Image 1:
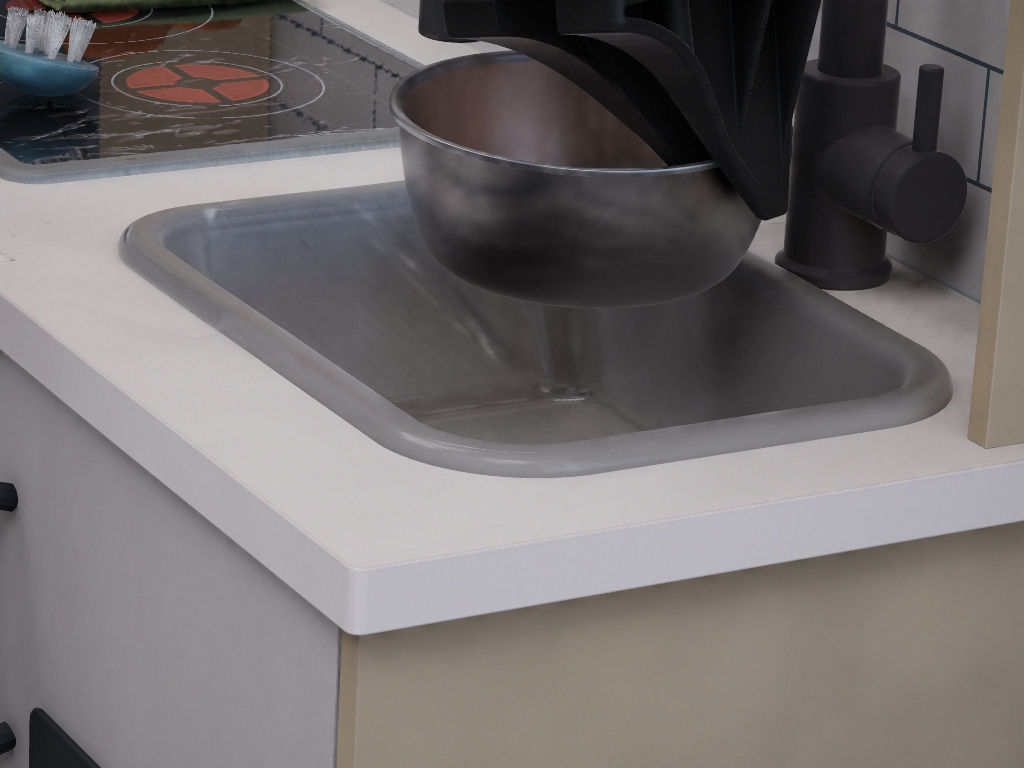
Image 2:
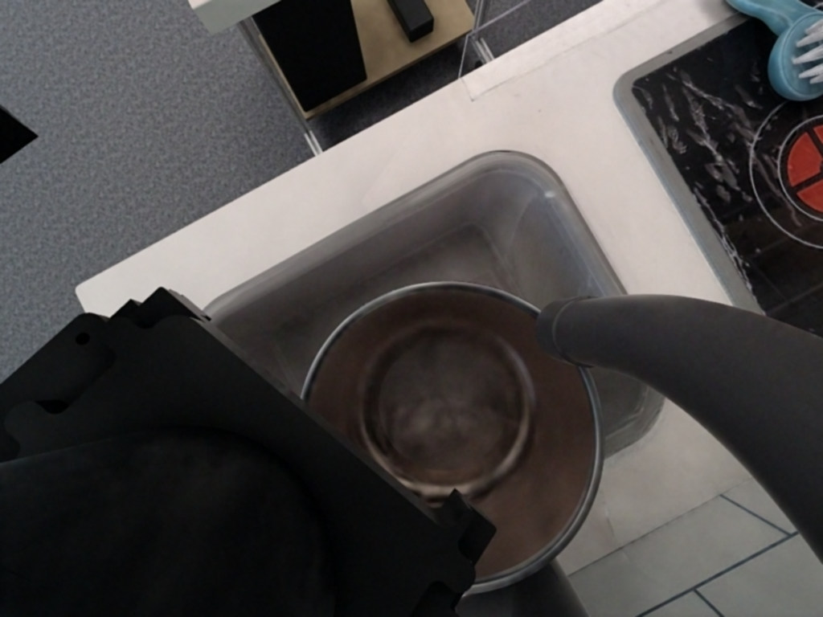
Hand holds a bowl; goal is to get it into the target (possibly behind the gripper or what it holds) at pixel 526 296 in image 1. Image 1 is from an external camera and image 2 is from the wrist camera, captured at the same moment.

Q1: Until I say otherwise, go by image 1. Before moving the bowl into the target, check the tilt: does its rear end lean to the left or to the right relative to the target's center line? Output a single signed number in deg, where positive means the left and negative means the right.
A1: 1
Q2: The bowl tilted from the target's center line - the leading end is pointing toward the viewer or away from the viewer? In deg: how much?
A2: away, 2 degrees
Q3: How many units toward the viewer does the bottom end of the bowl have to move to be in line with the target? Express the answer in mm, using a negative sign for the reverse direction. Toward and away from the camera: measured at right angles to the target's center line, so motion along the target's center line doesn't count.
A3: 12
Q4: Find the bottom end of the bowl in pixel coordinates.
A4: (583, 262)
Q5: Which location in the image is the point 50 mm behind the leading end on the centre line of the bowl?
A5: (590, 104)
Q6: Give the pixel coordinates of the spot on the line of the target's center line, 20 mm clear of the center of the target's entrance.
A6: (530, 232)
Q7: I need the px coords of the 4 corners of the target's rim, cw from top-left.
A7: (123, 219), (574, 169), (967, 381), (465, 456)
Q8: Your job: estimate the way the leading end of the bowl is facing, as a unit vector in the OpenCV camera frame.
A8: [-0.04, 0.93, 0.36]
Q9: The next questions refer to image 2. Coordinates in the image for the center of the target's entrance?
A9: (419, 370)
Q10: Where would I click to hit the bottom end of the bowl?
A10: (441, 405)
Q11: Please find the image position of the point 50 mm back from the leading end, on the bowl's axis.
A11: (446, 434)
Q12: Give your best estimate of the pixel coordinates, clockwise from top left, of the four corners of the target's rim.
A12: (177, 335), (525, 147), (672, 407), (310, 600)
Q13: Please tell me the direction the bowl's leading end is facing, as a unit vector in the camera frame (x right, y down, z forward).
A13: [0.05, 0.05, 1.00]
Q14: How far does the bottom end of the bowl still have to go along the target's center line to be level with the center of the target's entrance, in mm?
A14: 8 mm
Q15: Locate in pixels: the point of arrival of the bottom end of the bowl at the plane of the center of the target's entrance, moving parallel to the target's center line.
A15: (441, 401)
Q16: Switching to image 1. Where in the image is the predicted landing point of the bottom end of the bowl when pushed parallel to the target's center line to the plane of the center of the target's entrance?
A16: (581, 286)
